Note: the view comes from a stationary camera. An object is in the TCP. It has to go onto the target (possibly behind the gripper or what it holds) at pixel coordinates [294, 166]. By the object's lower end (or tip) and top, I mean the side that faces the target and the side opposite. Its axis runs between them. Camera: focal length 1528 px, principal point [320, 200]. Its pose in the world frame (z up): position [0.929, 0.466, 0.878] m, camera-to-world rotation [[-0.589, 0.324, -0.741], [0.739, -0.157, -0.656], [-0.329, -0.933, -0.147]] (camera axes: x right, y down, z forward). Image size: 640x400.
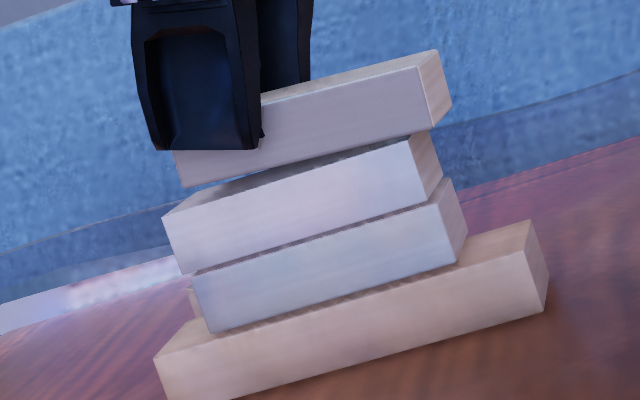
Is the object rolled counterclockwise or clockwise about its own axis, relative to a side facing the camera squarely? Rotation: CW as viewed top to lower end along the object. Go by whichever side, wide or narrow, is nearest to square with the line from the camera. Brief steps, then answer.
Across its lower end, its midline runs from [200, 177] to [444, 117]
Square to the camera, that would run from [194, 183] to [445, 113]
So it's rolled about 16° clockwise
Answer: Clockwise
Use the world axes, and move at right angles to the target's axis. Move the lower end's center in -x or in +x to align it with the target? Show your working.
Move right ≈ -7.0 mm, along [-0.66, 0.75, 0.00]
Move away from the camera ≈ -0.6 mm, along [-0.75, -0.66, 0.00]
x: -7.0 × -0.66 + -0.6 × -0.75 = 5.1 mm
Answer: +x
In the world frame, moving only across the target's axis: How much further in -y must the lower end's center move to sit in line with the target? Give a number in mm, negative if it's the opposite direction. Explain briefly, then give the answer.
Move right ≈ -7.0 mm, along [-0.66, 0.75, 0.00]
Move away from the camera ≈ -0.6 mm, along [-0.75, -0.66, 0.00]
y: -7.0 × 0.75 + -0.6 × -0.66 = -4.9 mm
Answer: 4.9
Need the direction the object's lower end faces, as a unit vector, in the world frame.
[0.03, -0.05, -1.00]
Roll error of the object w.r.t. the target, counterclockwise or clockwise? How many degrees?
Clockwise, 2°
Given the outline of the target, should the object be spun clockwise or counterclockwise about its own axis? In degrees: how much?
Counterclockwise, 2°
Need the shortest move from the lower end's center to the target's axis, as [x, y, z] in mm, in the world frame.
[5.1, -4.9, 0.0]
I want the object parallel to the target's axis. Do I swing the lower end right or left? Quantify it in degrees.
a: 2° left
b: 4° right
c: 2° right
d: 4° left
b
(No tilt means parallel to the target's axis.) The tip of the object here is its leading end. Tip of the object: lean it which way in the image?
Right
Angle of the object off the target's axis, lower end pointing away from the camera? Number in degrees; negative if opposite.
1
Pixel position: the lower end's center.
[319, 148]
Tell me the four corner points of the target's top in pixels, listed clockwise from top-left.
[158, 218], [194, 190], [425, 117], [408, 139]
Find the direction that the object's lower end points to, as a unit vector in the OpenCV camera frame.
[0.27, 0.95, 0.16]
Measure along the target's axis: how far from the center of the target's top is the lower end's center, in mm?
2.1 mm
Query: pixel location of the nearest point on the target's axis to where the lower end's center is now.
[291, 158]
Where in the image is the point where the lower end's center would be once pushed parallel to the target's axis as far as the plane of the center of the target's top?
[322, 156]
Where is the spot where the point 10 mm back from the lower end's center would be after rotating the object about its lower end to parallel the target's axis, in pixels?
[305, 108]
